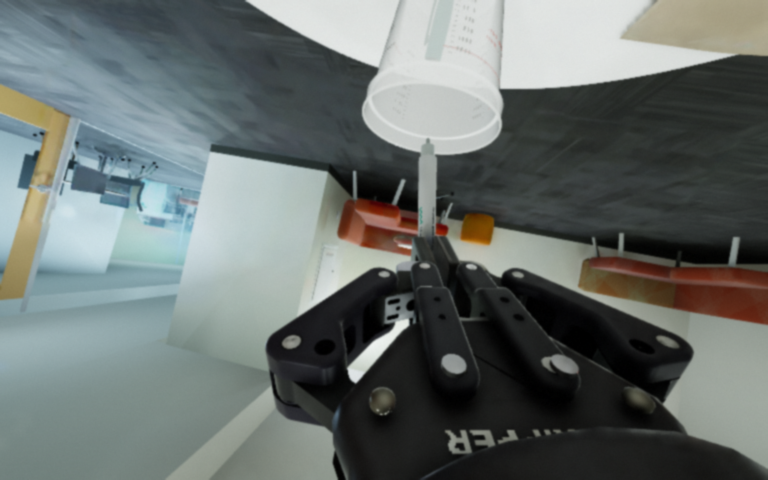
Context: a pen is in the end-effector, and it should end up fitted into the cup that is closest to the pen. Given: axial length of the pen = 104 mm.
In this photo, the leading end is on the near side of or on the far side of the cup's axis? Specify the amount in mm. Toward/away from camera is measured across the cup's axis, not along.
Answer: Near side, 2 mm

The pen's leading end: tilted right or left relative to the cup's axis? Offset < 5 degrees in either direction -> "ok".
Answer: Left

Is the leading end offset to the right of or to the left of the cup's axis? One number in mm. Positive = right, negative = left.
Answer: 1

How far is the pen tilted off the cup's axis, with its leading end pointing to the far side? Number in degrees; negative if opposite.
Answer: 7.4

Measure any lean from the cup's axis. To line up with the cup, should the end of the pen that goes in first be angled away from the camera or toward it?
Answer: toward
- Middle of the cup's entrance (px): (428,126)
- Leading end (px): (427,138)
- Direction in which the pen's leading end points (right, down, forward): [0.04, -0.98, 0.20]
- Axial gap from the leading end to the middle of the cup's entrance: 9 mm
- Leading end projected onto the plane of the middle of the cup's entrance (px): (430,125)
